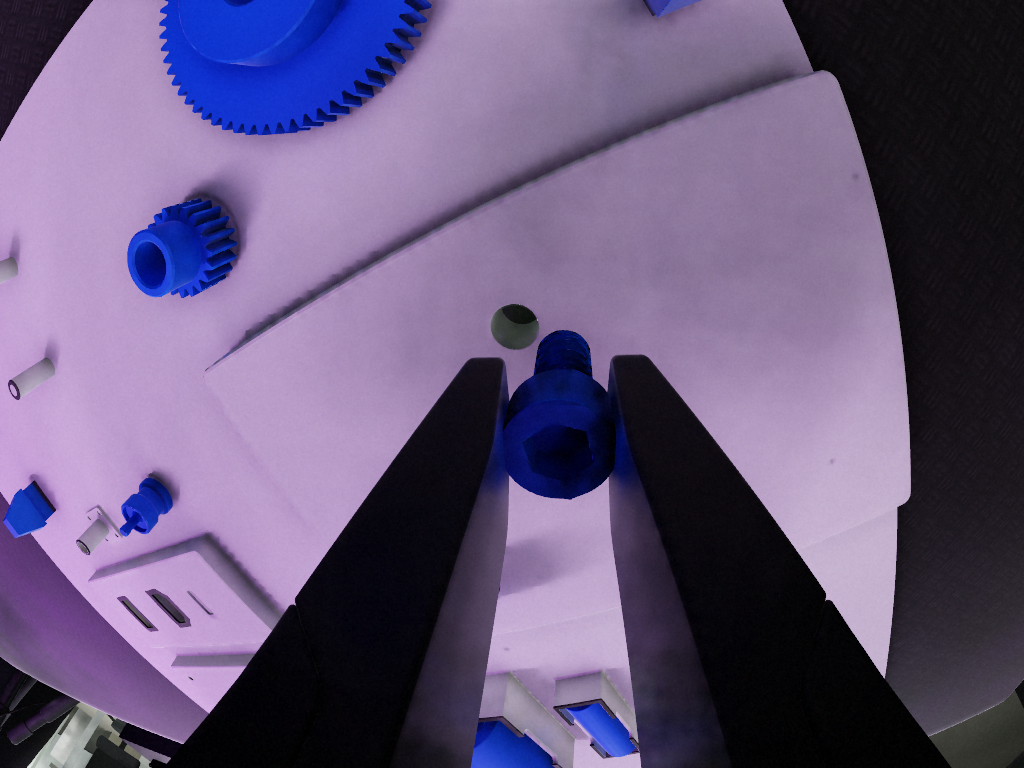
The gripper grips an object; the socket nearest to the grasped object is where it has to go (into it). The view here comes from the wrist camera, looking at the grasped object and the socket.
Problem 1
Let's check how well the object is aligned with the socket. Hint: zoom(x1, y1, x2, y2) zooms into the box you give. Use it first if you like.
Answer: zoom(440, 250, 670, 480)
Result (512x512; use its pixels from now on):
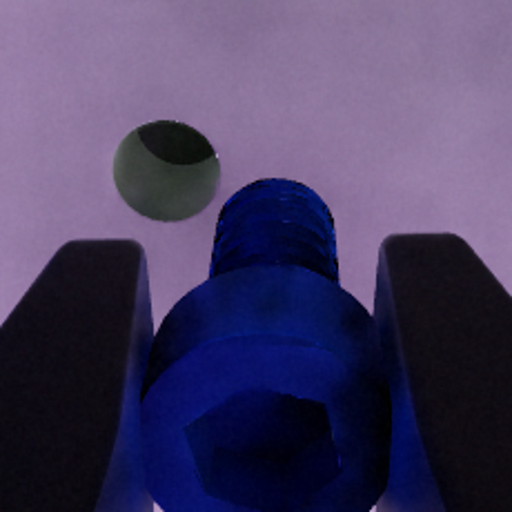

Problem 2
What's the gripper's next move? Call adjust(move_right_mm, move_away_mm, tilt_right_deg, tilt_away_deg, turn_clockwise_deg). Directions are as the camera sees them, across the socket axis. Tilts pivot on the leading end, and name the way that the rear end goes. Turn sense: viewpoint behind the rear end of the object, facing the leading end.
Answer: adjust(-9.0, 3.9, 0, 1, 0)
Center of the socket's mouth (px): (166, 172)
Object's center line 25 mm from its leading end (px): (260, 423)
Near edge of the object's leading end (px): (287, 175)
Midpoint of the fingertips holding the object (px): (239, 304)
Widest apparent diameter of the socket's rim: 106 px
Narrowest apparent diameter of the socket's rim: 98 px
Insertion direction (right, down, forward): [0.11, -0.45, 0.89]
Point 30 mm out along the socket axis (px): (112, 344)
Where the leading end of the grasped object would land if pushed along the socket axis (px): (279, 149)
